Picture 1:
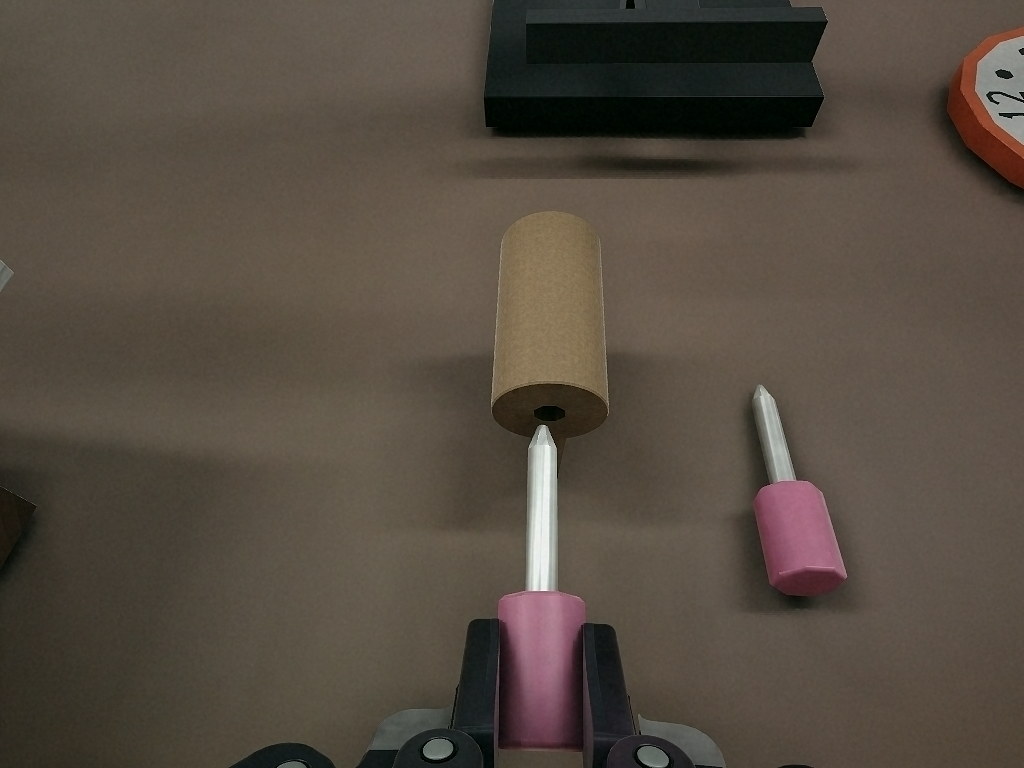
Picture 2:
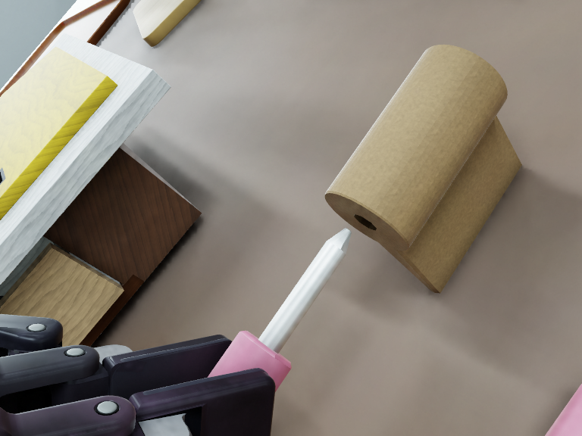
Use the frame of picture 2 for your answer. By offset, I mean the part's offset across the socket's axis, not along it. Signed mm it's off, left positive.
3 mm
